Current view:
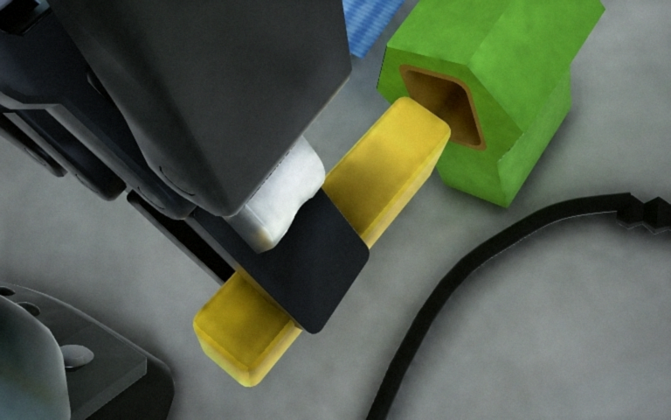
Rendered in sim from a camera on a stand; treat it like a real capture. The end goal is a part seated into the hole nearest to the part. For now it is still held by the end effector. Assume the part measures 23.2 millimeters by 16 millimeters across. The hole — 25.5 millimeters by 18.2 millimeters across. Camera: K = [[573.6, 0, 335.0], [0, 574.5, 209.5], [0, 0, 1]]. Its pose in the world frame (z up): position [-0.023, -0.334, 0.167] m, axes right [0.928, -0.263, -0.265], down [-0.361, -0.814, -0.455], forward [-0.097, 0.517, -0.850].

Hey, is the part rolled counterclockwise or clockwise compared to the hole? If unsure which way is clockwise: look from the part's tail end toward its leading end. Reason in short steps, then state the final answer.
Across its leading end, its midline runs from (396, 116) to (443, 149)
Matched to the hole, that would run from (396, 125) to (444, 140)
So it's rolled about 27° clockwise
=> Clockwise
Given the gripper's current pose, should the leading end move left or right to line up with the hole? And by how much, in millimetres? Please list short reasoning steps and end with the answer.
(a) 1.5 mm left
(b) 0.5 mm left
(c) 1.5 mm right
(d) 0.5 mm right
Leading end at (419, 132), hole at (443, 109)
Gap along the axis ≈ 9.3 mm
Pushed straight in, it lands at (438, 105)
Its miss has a component of 5.9 px left
Scale that way ≈ 3.85 px/mm
Offset = 5.9 / 3.85 = 1.5 mm
=> c
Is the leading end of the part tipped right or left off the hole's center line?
Right
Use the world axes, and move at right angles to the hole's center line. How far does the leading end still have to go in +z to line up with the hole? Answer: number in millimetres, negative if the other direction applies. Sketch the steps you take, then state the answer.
Move right ≈ 1.5 mm, along [0.55, -0.71, -0.44]
Move away from the camera ≈ 0.0 mm, along [-0.27, 0.34, -0.90]
z: 1.5 × -0.44 + 0.0 × -0.9 = -0.7 mm
=> -0.7
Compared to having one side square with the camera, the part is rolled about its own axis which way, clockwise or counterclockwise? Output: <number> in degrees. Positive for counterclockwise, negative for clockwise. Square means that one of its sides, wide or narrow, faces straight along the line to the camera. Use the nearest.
11
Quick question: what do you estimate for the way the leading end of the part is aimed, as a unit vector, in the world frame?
[0.77, 0.61, -0.20]
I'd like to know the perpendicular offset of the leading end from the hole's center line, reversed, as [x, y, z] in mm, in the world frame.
[0.8, -1.1, -0.7]
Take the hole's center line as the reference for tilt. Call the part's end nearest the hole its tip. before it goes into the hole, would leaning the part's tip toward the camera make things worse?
no
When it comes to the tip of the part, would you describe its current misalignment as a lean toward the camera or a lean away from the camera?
Away
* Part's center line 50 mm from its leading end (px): (295, 274)
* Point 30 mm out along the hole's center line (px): (380, 199)
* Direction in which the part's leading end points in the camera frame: [0.61, -0.68, 0.41]
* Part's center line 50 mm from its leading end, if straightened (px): (306, 293)
